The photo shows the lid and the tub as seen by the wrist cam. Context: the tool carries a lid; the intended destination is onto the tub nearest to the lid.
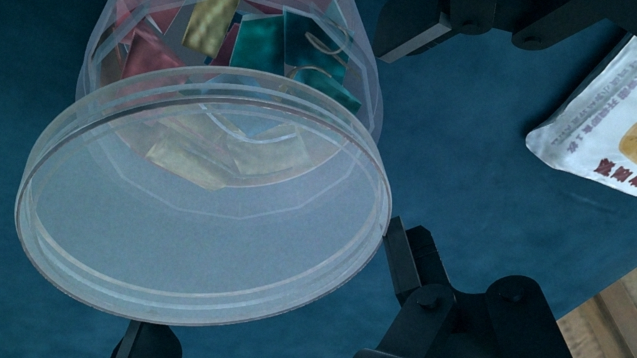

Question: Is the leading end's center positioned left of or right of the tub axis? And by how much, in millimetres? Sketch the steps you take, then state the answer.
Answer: Leading end at (215, 206), tub at (235, 127)
Gap along the axis ≈ 29.8 mm
Pushed straight on, it lands at (220, 140)
Its miss has a component of 14.9 px left
Scale that way ≈ 3.09 px/mm
Offset = 14.9 / 3.09 = 4.8 mm
Answer: left, 4.8 mm
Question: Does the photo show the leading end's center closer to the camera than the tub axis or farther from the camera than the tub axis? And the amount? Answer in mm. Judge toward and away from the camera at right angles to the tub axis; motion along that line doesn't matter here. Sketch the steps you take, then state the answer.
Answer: Leading end at (215, 206), tub at (235, 127)
Gap along the axis ≈ 29.8 mm
Pushed straight on, it lands at (220, 140)
Its miss has a component of 13.7 px farther from the camera
Scale that way ≈ 2.35 px/mm
Offset = 13.7 / 2.35 = 5.8 mm
Answer: farther, 5.8 mm
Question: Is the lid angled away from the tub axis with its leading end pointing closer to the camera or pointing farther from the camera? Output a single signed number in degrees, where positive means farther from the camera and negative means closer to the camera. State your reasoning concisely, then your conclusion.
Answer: If it were straight, the lid would be seen about 48° from end-on
It's seen about 50° from end-on
Its rear end leans 50 - 48 = 2° farther from the camera, so its leading end points closer to the camera
Answer: -2
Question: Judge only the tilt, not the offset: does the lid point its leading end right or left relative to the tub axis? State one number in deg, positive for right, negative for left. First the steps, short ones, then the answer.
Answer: Leading end at (215, 206)
10 mm back along its center line: (216, 233)
If it were straight, that would be at (214, 232)
The difference has a component of 2.5 px right
At about 3.65 px/mm, that's 2.5 / 3.65 = 0.7 mm
Its rear end leans asin(0.7 / 10) = 4° that way, so its leading end points left
Answer: -4
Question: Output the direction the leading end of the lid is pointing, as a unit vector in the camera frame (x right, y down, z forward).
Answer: [-0.15, -0.74, 0.66]
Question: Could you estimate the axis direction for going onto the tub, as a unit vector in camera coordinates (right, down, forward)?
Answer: [-0.09, -0.70, 0.71]
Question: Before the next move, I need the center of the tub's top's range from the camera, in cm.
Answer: 17.5 cm
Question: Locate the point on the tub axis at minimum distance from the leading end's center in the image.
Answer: (233, 193)
